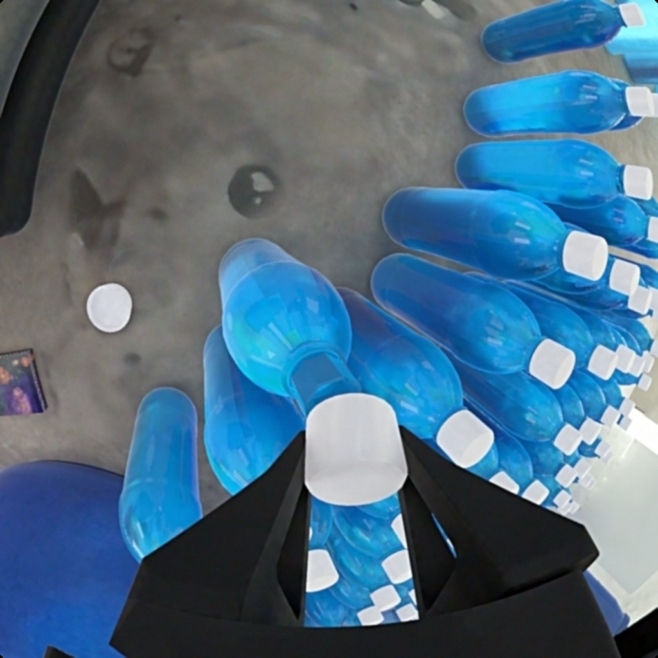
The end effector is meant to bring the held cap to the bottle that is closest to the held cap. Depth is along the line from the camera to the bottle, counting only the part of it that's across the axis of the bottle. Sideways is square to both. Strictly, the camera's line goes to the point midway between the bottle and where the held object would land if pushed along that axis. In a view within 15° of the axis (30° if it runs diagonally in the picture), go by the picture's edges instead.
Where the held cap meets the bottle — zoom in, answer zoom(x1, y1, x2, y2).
zoom(240, 320, 460, 540)
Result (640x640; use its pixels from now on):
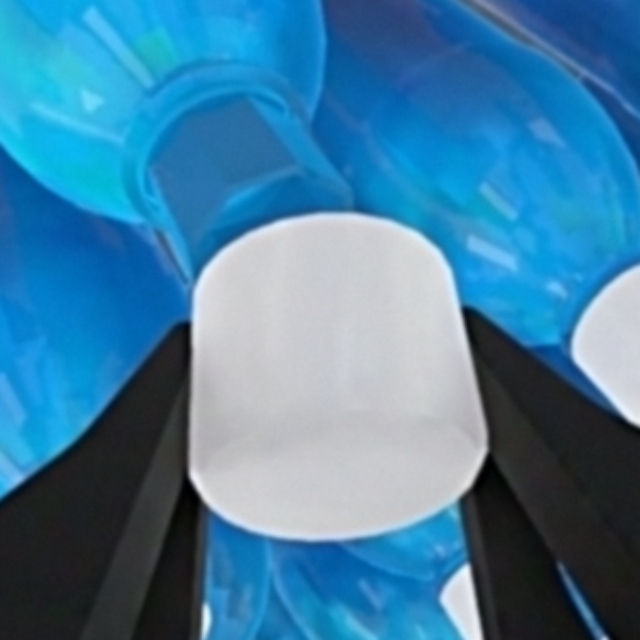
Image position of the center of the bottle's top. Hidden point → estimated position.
(275, 245)
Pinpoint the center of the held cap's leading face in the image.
(324, 304)
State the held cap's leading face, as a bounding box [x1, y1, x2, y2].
[193, 213, 453, 378]
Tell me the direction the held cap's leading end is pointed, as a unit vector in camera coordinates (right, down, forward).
[-0.03, -0.55, 0.83]
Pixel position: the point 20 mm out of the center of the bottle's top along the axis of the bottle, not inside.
(335, 338)
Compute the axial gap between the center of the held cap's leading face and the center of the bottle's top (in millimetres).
17.7
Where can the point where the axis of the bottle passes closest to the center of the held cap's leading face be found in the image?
(327, 326)
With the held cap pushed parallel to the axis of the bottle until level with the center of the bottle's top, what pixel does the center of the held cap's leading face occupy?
(271, 224)
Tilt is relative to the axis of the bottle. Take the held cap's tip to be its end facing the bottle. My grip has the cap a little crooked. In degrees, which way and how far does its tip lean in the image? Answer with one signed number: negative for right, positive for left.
-21°
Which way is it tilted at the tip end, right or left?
right
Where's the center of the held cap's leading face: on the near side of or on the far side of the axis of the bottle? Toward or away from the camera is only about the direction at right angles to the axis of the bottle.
Near side
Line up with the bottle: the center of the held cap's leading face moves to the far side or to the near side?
Far side
